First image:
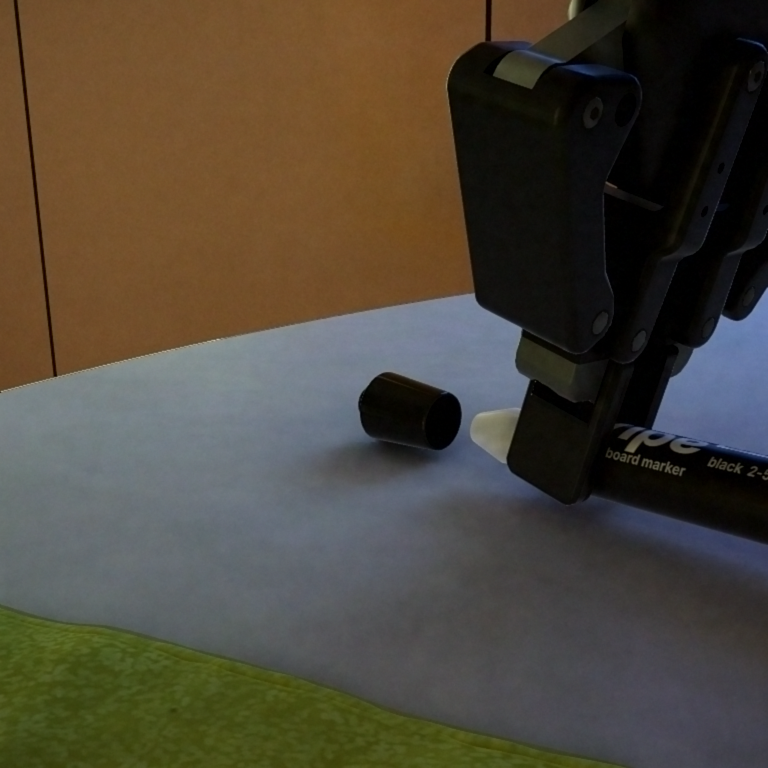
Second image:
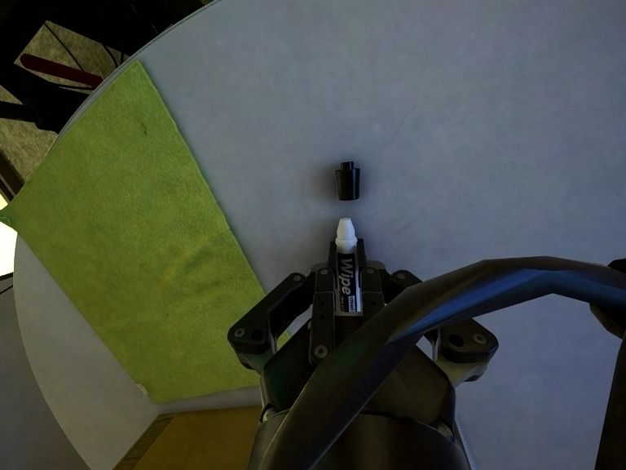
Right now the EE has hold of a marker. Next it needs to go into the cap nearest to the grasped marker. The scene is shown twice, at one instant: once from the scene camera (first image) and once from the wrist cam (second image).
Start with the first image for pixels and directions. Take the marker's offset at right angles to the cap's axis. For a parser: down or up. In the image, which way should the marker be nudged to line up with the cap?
down
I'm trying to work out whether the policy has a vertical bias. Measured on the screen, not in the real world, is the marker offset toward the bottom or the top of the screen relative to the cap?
Top
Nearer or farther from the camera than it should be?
nearer
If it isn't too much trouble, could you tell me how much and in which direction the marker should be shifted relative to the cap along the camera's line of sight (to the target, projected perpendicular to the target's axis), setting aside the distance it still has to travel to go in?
4.4 mm away from the camera
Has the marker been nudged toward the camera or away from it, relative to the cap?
Toward it
